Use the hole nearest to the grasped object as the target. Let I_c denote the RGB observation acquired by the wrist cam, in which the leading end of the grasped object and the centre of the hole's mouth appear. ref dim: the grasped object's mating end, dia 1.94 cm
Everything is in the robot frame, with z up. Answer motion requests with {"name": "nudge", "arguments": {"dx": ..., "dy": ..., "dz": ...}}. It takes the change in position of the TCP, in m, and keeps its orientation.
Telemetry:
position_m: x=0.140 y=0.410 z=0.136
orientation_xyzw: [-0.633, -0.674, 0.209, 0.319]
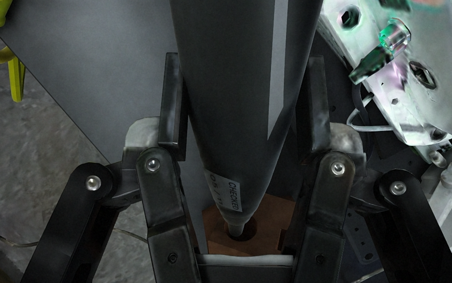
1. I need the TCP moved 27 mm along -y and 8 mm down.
{"name": "nudge", "arguments": {"dx": 0.000, "dy": -0.027, "dz": -0.008}}
